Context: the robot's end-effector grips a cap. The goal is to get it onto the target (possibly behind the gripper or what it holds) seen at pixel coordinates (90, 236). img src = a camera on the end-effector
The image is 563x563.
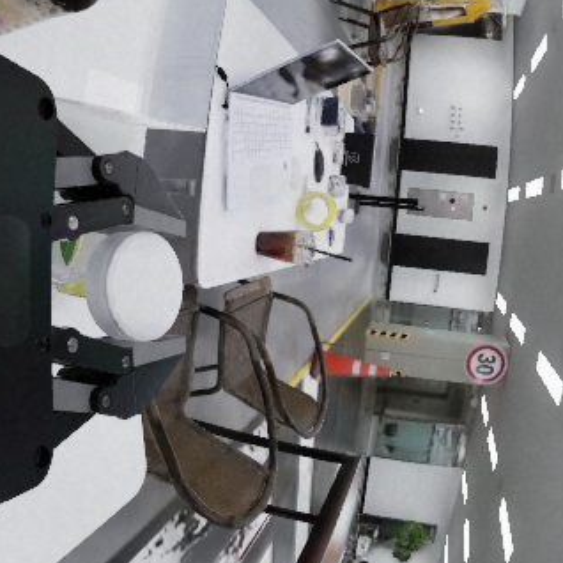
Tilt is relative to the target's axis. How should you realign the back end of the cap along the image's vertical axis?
Tilt it down

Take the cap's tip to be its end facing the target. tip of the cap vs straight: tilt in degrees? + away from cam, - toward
+9°

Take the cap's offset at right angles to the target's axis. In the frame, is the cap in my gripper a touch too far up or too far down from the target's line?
down

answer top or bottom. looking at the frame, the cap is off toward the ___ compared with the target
bottom

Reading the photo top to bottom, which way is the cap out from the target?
Toward the bottom

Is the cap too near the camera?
No

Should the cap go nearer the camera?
Yes
